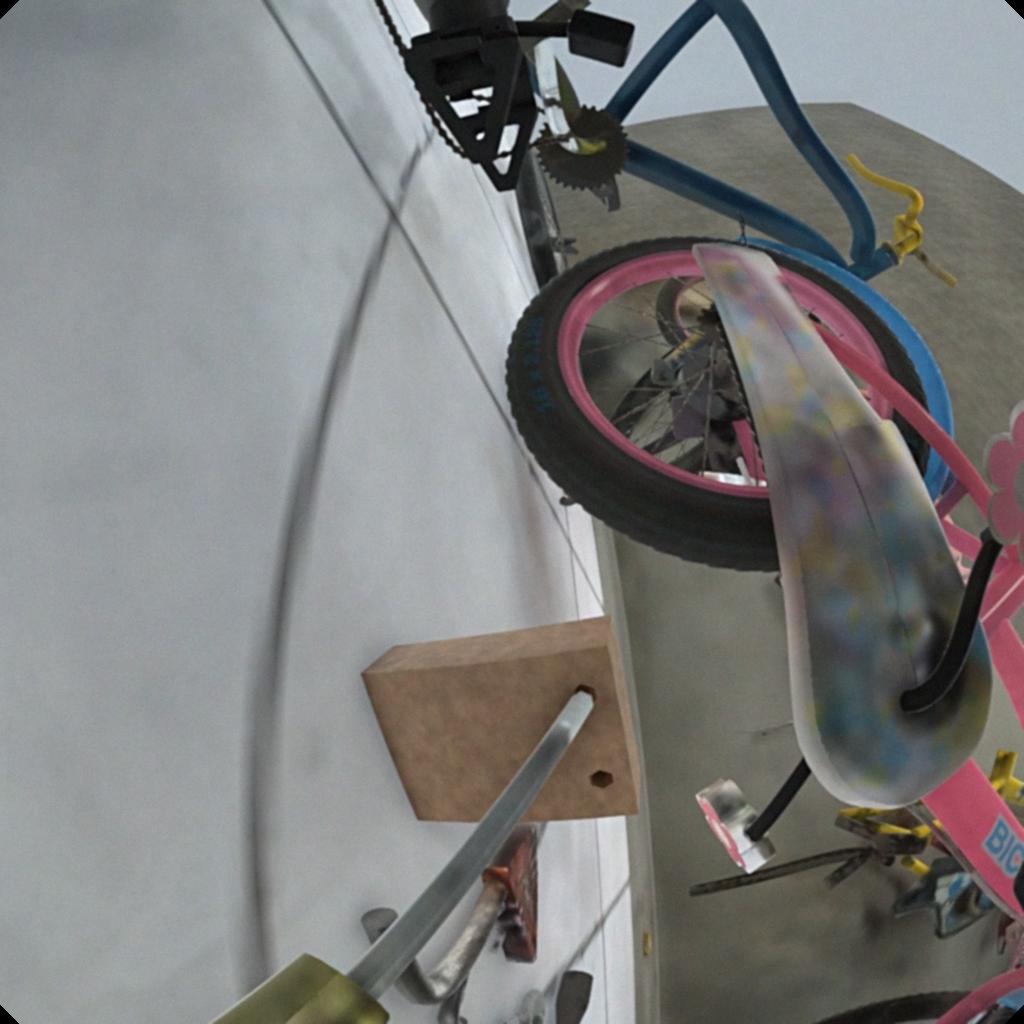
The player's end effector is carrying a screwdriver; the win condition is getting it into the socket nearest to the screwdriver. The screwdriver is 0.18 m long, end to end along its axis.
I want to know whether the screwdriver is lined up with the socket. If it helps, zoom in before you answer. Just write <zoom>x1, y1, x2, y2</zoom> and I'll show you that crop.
<zoom>520, 660, 620, 760</zoom>
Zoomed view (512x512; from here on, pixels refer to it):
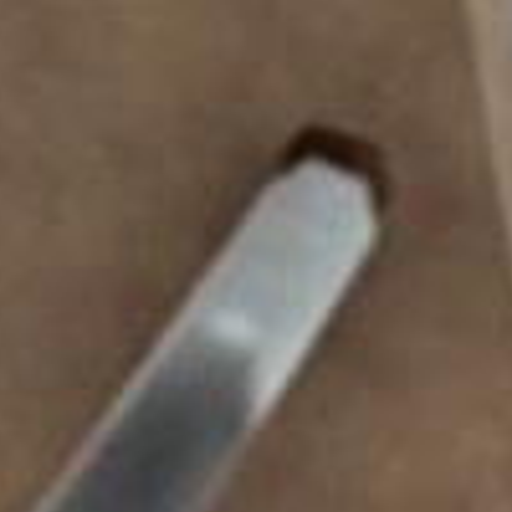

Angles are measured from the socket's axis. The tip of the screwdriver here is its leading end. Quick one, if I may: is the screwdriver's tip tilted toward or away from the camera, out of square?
Toward

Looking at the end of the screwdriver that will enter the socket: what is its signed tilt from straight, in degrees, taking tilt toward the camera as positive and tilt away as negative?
4°
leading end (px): [323, 208]
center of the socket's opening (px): [323, 182]
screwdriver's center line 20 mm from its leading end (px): [200, 410]
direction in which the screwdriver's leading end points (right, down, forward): [0.42, -0.17, 0.89]
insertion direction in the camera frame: [0.23, -0.13, 0.96]
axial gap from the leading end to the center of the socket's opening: 0.0029 m
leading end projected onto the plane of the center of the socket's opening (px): [328, 183]
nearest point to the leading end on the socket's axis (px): [318, 207]
